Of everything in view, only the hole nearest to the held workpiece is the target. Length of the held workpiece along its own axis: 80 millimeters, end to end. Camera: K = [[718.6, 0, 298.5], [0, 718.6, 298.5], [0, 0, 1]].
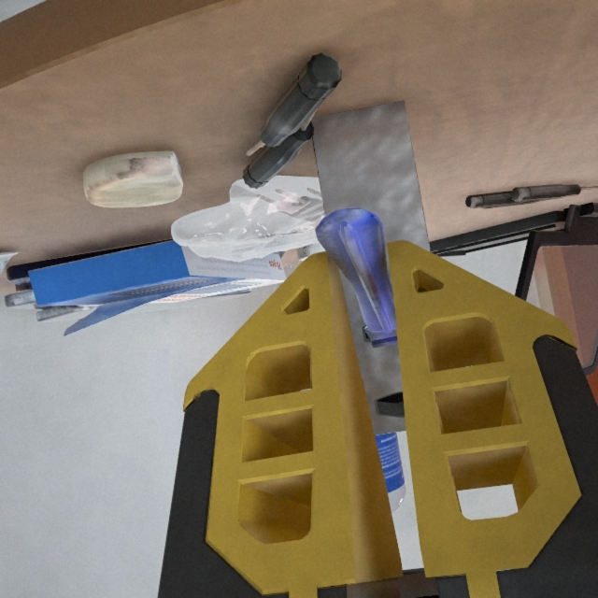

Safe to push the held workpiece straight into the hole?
No. Swing the held workpiece's rear end 8° right and 15° down in the image, pivoting on its leading end. Shift the held workpiece 0.7 mm left and 1.9 mm up in the image. Then slide it straight in.
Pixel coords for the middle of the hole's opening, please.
[388, 331]
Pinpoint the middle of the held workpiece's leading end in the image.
[393, 339]
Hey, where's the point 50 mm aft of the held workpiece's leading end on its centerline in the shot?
[368, 279]
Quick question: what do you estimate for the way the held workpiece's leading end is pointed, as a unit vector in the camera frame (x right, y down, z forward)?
[0.22, 0.29, 0.93]
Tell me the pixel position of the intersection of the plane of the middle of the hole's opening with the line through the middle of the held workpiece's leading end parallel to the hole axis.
[391, 337]
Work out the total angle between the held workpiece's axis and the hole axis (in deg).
17°
